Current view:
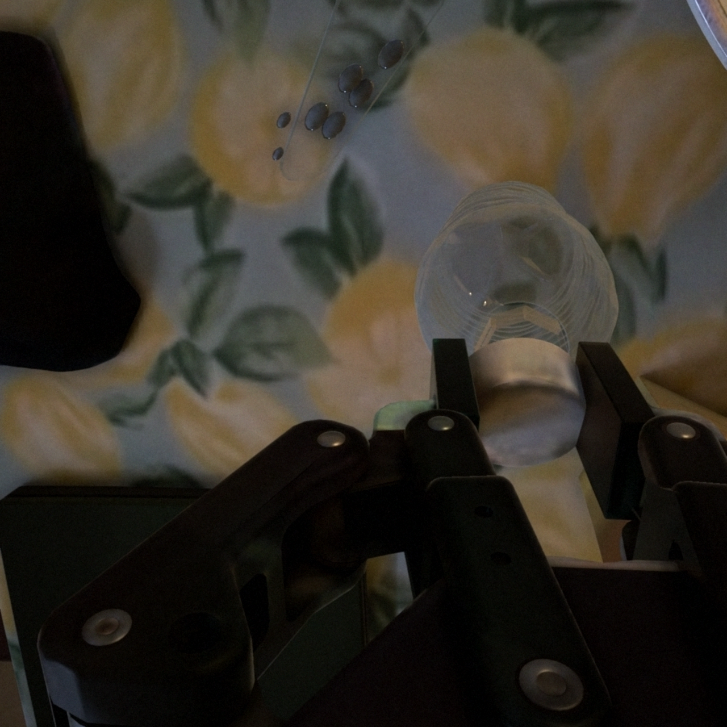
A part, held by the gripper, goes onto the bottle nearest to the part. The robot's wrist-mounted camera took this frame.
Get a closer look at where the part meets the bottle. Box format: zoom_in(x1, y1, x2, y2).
zoom_in(430, 270, 640, 480)
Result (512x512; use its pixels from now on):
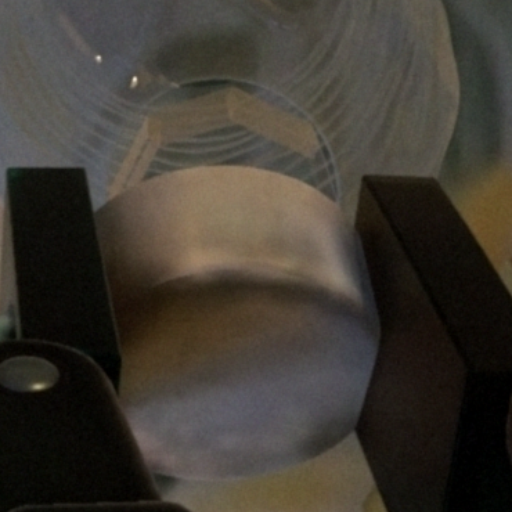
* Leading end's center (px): (209, 273)
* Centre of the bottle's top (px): (225, 222)
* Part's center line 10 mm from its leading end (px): (221, 350)
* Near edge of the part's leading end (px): (196, 159)
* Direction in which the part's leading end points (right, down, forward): [0.05, -0.68, 0.74]
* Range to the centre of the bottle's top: 18.5 cm
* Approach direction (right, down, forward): [0.16, -0.28, 0.95]
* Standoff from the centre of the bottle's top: 10.7 mm
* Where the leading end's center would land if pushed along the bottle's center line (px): (206, 240)
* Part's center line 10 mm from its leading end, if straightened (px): (213, 307)

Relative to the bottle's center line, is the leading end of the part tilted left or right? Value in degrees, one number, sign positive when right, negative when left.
-1

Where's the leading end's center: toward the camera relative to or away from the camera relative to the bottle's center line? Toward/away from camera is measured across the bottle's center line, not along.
Away

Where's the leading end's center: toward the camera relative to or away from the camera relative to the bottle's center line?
Away

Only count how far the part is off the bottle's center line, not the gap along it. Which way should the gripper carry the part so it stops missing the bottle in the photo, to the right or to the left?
It should carry it to the right.

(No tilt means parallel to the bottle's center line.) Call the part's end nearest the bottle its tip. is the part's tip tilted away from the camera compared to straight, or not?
no

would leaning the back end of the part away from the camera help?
no
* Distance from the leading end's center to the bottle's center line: 2.7 mm
